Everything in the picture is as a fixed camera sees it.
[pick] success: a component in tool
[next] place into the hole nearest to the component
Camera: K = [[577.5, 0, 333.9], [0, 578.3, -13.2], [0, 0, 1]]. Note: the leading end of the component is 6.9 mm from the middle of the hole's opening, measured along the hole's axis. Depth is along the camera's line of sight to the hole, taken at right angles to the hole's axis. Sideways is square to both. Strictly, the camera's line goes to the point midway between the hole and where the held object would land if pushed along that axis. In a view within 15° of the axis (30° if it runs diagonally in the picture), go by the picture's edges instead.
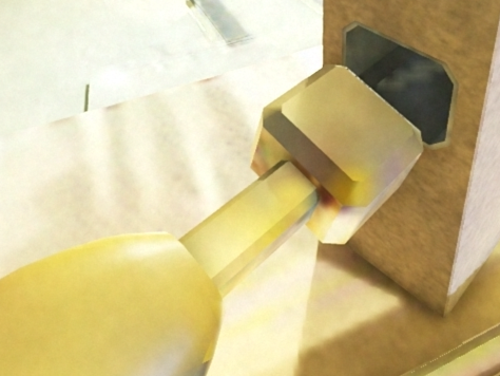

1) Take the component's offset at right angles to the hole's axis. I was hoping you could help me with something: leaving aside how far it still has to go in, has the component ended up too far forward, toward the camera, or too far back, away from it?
back
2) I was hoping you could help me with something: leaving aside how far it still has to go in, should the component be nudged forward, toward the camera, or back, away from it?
forward
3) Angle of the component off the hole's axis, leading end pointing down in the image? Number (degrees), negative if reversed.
-1
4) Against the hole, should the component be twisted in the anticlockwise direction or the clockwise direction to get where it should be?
anticlockwise
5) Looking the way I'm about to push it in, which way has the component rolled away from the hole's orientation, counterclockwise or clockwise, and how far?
Clockwise, 18°.
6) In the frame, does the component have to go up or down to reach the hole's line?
It has to go up in the frame.
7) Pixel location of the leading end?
(371,117)
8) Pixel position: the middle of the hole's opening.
(394,85)
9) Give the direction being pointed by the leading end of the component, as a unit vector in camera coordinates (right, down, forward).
[0.64, -0.38, 0.67]
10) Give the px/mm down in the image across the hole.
4.8
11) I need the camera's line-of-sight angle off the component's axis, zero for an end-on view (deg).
53°
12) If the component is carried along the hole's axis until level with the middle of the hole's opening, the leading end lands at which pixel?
(390,101)
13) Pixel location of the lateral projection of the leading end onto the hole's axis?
(374,101)
